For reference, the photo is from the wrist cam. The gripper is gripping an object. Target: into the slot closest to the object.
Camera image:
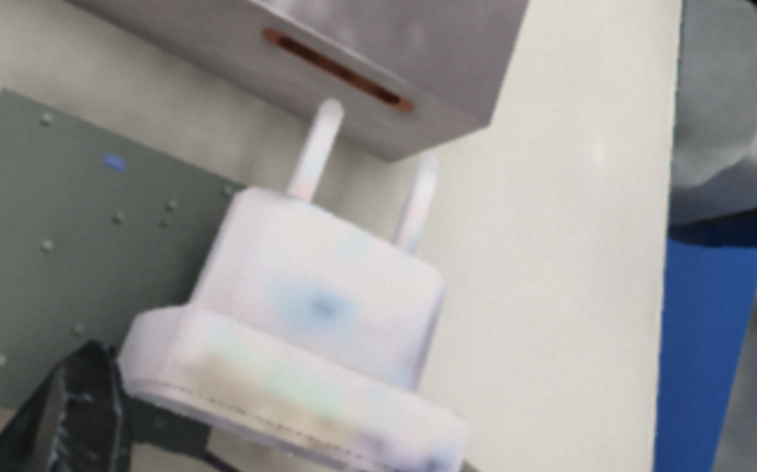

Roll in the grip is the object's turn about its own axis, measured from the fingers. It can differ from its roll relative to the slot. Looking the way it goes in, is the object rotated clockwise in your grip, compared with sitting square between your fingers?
Yes
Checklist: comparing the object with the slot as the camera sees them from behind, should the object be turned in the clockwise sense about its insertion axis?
No
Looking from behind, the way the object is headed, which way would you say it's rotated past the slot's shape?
Clockwise.
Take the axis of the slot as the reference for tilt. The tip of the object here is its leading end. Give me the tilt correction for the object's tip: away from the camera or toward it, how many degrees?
Toward the camera, 4°
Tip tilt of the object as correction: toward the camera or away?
As correction, the tip should be tilted 4° toward the camera.
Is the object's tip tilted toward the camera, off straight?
No.
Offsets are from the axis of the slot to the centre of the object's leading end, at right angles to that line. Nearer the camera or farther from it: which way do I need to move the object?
Farther from it.
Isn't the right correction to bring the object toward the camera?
No
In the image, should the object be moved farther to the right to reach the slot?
No
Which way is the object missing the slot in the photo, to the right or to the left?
It's missing it to the right.
